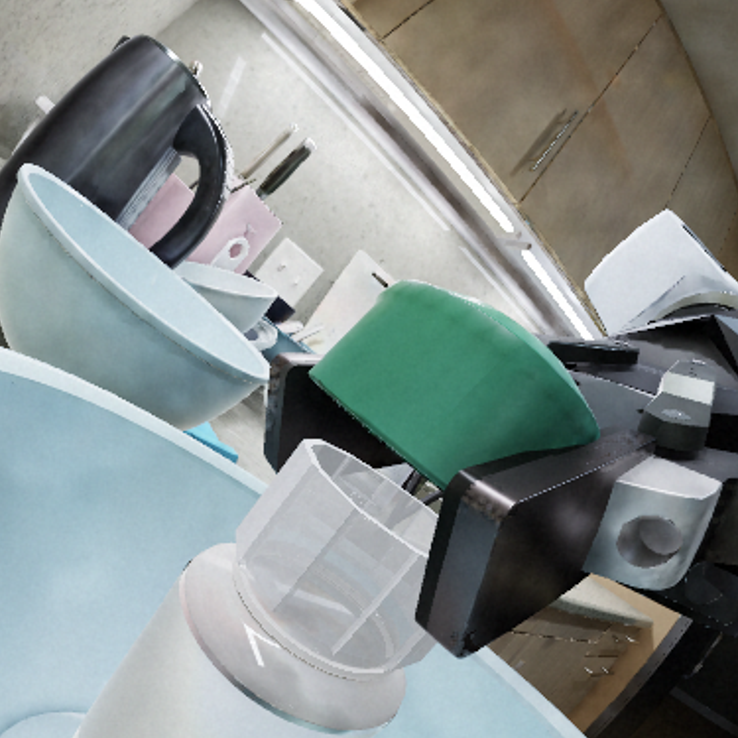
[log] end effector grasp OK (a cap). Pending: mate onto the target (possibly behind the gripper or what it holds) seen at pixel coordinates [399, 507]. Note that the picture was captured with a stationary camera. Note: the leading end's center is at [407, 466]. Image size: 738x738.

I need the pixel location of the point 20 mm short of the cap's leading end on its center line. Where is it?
[492, 367]

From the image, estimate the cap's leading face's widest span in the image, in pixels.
274 px

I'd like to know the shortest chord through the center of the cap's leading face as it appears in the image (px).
8 px

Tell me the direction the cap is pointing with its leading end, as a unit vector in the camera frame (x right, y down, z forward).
[-0.65, 0.70, -0.31]

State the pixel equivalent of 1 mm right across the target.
6.7

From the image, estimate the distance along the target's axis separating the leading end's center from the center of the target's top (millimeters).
5.9 mm

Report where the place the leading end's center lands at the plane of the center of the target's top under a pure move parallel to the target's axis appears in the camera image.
[384, 497]

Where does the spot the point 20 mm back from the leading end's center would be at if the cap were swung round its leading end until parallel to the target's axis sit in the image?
[486, 358]

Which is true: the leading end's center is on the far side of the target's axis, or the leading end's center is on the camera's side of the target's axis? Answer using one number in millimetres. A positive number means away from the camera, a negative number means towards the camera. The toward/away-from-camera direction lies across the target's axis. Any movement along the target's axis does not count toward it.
-0.8

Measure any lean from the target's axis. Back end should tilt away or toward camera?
toward

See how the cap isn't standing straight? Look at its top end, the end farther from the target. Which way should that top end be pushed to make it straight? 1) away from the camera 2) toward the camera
2
